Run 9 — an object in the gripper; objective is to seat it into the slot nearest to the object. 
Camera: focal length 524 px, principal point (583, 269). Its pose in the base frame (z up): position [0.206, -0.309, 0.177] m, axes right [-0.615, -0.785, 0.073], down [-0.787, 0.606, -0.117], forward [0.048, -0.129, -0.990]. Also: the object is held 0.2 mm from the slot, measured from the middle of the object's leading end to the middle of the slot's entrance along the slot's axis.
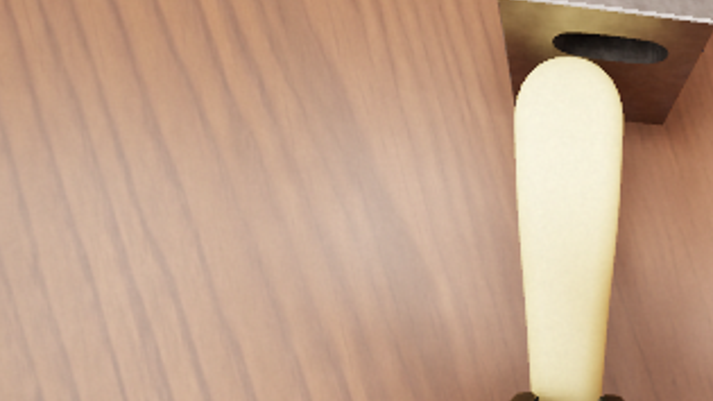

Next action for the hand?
Tilt the object's tail end 5 degrees to the left, pivoting on its leading end. Move the object 8.2 mm to the right and 5.6 mm toward the viewer. Then slide it straight in.

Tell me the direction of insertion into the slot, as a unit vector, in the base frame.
[0.73, -0.69, 0.00]

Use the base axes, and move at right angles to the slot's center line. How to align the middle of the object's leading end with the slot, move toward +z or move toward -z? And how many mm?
5.9 mm +z

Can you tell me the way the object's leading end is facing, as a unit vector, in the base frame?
[0.79, -0.62, -0.01]

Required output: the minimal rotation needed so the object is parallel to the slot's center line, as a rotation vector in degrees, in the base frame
[0, 0, -5]
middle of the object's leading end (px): (569, 59)
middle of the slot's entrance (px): (610, 48)
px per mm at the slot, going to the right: 5.0
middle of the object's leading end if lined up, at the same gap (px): (610, 49)
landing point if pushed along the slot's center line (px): (569, 58)
